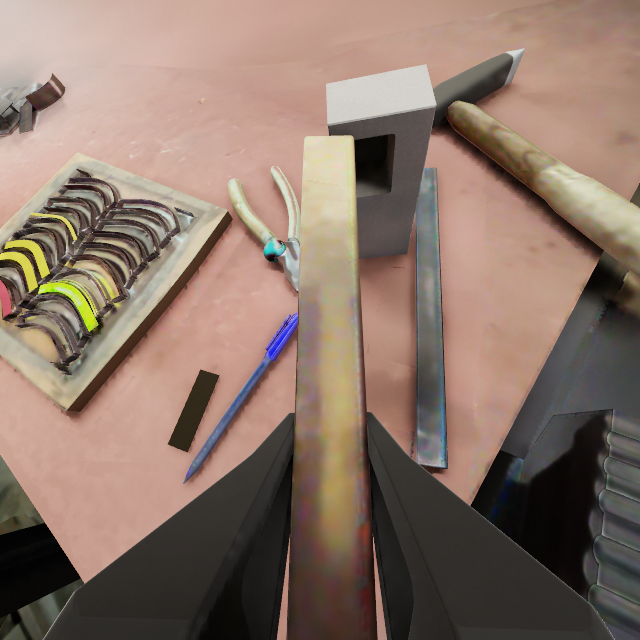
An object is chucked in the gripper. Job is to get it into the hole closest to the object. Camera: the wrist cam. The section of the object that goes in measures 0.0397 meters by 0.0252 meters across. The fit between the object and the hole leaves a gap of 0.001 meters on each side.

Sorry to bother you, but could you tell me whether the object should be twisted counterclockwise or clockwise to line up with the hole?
Counterclockwise
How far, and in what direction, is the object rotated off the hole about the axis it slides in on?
8.1 degrees clockwise
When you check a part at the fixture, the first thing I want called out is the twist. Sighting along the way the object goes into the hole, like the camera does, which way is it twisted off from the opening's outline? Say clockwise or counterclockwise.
clockwise
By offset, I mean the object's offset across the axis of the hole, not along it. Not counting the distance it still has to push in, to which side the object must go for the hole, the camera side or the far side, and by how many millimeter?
To the far side, 14 mm.
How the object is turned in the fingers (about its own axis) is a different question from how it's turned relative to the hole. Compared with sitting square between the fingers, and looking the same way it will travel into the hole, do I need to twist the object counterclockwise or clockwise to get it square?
counterclockwise
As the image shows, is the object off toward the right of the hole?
No
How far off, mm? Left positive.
24 mm
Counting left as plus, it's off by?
24 mm
